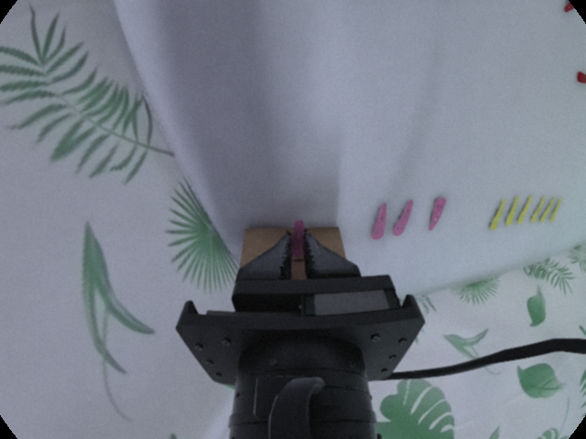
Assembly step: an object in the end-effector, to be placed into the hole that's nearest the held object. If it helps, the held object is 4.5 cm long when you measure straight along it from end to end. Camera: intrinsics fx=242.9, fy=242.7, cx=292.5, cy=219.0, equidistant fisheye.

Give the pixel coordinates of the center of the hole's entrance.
x=297, y=260
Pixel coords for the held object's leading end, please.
x=297, y=256
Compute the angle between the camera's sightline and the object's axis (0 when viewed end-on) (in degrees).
31
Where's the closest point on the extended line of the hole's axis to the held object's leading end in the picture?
x=297, y=254
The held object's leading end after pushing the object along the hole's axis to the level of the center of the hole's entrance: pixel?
x=297, y=262
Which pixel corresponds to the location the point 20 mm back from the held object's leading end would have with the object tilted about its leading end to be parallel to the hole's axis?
x=297, y=239
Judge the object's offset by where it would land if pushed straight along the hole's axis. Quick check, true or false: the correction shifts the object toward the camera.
False
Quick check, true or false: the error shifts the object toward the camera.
True
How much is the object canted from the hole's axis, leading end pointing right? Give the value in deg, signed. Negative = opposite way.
-1
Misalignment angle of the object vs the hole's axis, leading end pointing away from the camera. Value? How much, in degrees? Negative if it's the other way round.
10
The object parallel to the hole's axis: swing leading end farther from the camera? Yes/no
No
